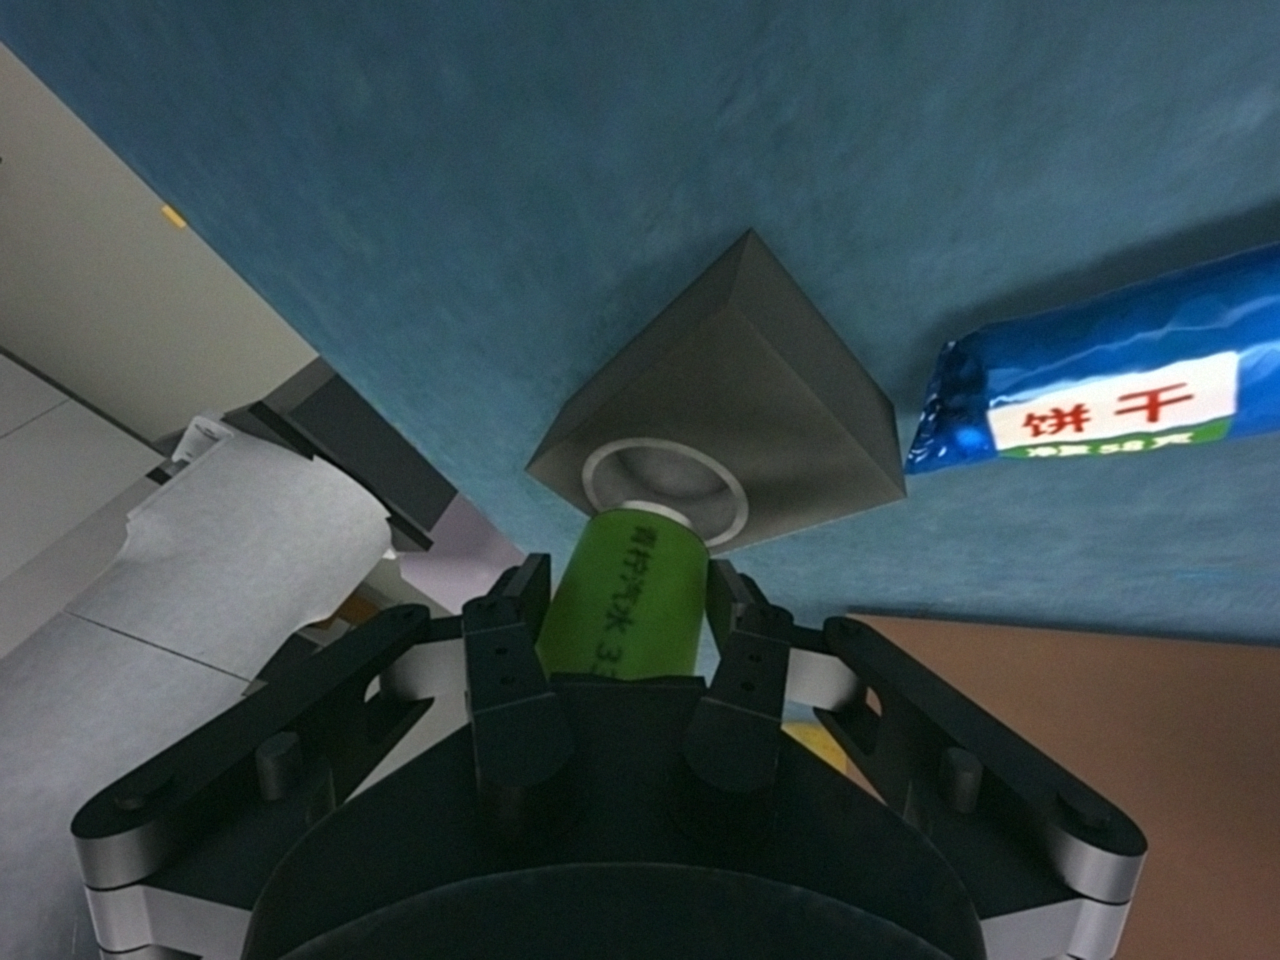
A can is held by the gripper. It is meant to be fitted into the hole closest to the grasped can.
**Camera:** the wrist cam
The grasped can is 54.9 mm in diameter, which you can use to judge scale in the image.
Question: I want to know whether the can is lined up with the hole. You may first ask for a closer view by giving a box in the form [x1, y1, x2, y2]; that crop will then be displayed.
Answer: [490, 350, 890, 750]
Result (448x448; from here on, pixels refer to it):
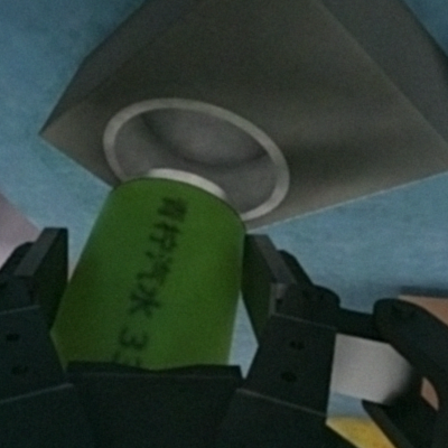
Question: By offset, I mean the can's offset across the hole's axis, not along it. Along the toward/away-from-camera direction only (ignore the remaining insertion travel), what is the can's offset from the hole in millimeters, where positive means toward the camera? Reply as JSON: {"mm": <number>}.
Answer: {"mm": -21.0}
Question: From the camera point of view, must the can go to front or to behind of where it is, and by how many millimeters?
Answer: To front, 21.0 mm
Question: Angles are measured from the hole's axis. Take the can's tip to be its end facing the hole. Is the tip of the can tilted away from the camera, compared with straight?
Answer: Yes
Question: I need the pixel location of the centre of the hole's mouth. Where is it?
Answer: (192, 168)
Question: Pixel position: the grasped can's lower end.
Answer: (177, 212)
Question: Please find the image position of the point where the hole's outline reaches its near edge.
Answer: (209, 113)
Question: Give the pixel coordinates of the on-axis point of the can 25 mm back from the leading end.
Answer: (161, 269)
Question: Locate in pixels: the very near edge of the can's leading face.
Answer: (190, 172)
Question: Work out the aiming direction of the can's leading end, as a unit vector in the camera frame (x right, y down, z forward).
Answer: [0.24, -0.69, 0.68]
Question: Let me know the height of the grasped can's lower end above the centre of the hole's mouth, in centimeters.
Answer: 0.65
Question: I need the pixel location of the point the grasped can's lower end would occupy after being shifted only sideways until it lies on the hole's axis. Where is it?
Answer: (187, 182)
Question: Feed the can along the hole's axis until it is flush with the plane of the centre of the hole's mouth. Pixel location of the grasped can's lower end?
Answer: (182, 198)
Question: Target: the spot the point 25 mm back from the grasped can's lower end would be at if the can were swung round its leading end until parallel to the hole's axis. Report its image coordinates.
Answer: (159, 271)
